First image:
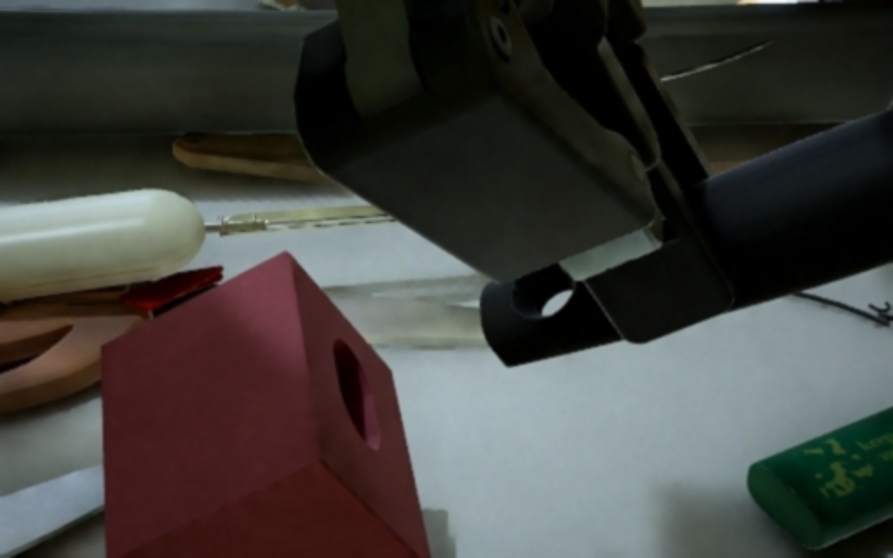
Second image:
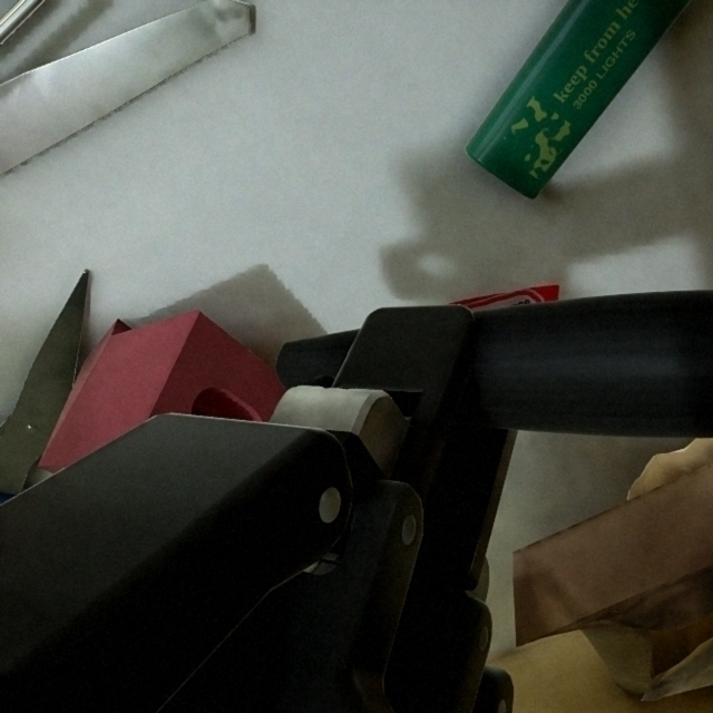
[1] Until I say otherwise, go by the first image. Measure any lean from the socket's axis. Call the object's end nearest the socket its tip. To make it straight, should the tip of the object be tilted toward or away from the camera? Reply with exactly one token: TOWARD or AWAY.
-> TOWARD
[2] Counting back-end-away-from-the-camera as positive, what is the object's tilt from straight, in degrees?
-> -7.3 degrees
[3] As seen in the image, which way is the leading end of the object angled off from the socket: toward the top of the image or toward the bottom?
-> top
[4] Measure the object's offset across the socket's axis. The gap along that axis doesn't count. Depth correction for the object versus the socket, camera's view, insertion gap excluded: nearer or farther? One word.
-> nearer
